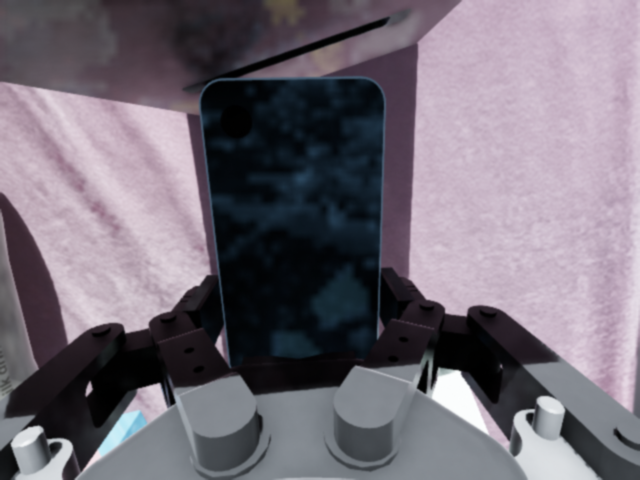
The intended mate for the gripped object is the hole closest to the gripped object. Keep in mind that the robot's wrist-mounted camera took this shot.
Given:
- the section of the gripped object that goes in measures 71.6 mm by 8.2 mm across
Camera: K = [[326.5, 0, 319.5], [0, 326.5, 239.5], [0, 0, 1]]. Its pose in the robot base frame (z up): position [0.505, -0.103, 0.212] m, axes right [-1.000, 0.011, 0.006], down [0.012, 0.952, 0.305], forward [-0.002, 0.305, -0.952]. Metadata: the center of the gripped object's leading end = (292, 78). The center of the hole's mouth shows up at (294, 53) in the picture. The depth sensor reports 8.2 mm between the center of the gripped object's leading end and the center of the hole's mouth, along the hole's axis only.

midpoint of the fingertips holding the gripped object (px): (301, 289)
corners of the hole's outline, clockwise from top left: (199, 83), (391, 15), (385, 25), (208, 87)
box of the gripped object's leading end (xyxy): [207, 74, 373, 81]
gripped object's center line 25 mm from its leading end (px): (295, 146)
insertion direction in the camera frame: [-0.30, -0.91, -0.29]
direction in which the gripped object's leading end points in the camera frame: [-0.03, -0.96, -0.28]
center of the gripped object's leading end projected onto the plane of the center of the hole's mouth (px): (284, 55)
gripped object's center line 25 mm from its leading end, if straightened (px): (311, 143)

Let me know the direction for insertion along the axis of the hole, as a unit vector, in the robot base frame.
[0.29, -0.96, 0.00]

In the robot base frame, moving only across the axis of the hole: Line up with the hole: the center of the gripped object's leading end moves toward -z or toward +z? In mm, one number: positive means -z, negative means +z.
2

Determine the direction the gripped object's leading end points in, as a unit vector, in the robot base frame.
[0.01, -1.00, -0.03]

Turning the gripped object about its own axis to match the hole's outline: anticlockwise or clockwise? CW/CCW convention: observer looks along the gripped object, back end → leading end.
anticlockwise

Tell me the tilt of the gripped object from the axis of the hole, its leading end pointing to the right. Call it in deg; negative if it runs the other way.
16

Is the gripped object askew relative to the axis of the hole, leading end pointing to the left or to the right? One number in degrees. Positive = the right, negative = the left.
16

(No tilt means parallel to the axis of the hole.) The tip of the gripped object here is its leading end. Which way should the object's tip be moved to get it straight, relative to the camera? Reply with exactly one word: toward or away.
toward

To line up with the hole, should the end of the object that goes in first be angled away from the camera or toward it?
toward
